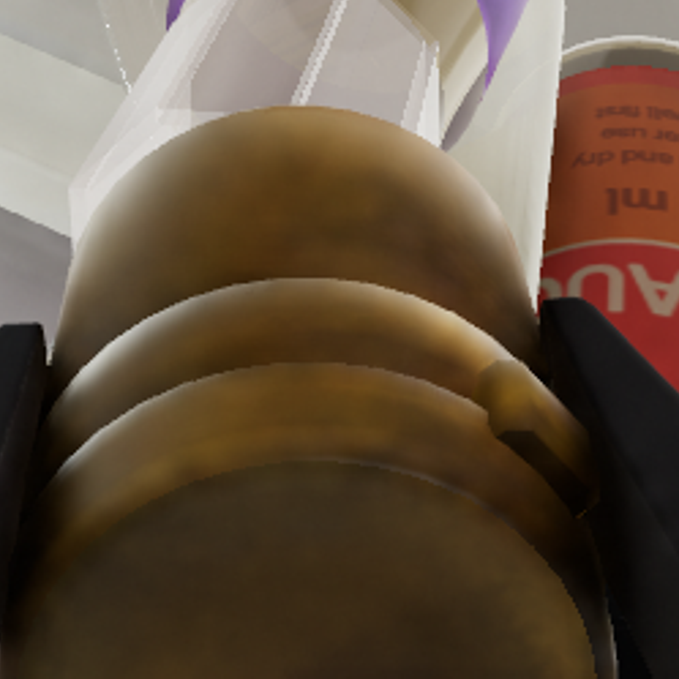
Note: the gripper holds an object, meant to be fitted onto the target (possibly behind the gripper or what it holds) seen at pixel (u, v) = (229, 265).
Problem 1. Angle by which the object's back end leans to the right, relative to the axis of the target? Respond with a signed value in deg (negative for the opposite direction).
13
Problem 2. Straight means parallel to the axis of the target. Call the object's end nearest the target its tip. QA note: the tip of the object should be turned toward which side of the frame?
Right
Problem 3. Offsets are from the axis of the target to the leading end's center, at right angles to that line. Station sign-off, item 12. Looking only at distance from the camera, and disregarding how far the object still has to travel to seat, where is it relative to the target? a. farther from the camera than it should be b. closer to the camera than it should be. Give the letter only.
b
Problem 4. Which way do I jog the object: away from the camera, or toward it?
away
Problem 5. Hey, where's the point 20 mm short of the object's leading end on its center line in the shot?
[301, 518]
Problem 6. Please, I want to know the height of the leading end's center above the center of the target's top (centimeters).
0.74
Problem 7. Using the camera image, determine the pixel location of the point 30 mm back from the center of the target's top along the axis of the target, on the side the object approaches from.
[105, 558]
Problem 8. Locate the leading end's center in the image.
[296, 307]
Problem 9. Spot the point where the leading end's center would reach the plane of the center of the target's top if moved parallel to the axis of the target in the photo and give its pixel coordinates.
[316, 248]
